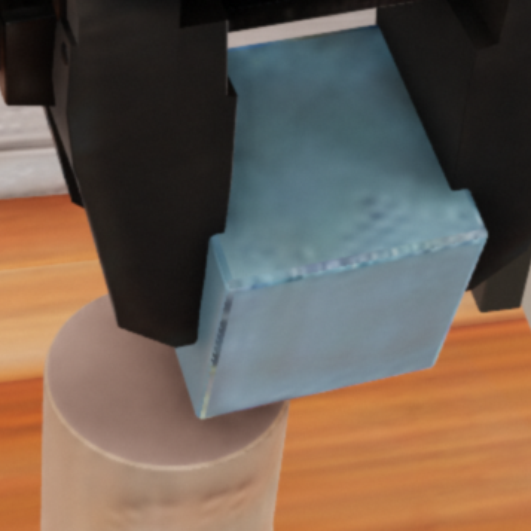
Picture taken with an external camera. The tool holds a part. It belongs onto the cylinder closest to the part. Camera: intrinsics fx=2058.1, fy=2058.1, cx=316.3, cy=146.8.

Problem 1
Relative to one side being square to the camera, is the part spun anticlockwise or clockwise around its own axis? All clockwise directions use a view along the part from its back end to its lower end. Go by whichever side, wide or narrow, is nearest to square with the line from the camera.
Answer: Anticlockwise
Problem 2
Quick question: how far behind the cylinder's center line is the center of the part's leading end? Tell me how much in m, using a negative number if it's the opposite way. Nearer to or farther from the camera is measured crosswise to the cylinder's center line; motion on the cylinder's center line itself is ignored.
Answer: 0.0076
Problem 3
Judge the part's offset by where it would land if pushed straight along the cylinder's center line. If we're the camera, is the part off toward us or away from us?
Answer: away from us
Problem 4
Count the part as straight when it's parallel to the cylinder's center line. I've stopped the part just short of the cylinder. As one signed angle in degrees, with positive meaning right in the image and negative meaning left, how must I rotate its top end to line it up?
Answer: -3°
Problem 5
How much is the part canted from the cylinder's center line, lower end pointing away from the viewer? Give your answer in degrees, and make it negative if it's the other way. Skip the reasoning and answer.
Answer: 11
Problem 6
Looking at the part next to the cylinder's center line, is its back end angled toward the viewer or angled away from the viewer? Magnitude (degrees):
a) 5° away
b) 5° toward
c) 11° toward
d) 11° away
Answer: c
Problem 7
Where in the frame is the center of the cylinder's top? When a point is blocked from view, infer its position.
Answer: [168, 370]
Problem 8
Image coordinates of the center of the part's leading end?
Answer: [279, 287]
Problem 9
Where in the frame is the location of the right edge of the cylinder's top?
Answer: [293, 382]
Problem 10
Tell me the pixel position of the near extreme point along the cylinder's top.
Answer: [156, 468]
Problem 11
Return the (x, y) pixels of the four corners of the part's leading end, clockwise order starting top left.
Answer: [127, 204], [354, 163], [436, 372], [196, 423]
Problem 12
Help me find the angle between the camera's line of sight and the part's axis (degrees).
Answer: 33°
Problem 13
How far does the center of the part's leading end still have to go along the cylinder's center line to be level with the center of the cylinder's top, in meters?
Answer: 0.0080 m
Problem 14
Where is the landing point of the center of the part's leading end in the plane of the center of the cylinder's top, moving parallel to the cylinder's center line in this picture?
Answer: [273, 332]
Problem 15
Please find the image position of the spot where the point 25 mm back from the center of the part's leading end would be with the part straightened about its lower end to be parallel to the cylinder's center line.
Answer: [299, 129]
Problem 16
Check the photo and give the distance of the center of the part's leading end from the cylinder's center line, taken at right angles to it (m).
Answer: 0.0141 m
